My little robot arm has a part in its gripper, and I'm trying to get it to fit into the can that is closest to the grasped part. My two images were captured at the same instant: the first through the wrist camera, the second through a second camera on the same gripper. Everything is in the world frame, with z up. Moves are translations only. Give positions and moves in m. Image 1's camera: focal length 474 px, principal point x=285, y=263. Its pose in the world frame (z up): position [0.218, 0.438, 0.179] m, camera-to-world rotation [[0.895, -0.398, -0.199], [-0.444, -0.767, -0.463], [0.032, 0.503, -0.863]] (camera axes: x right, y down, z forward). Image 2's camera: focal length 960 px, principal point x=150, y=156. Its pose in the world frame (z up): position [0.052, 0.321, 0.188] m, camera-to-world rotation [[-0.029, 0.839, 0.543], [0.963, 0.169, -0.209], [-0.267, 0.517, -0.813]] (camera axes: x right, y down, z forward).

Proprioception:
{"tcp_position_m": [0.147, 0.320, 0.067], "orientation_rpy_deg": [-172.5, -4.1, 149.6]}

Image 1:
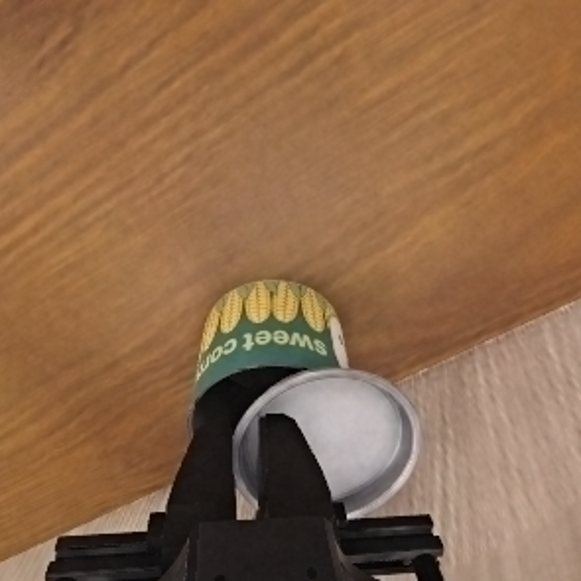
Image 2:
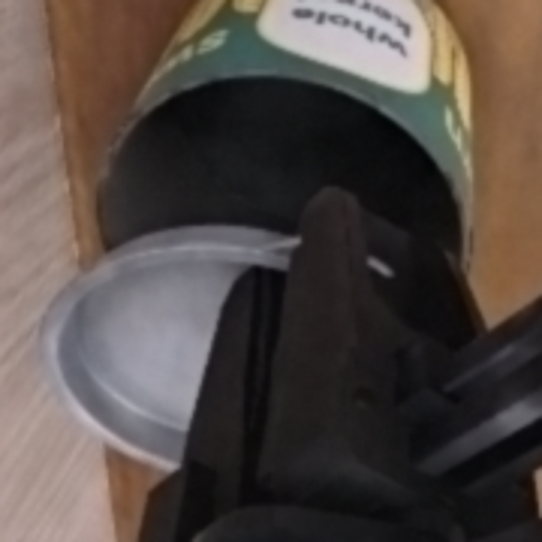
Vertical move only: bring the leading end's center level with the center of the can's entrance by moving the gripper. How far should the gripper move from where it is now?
[0.000, 0.000, -0.009]
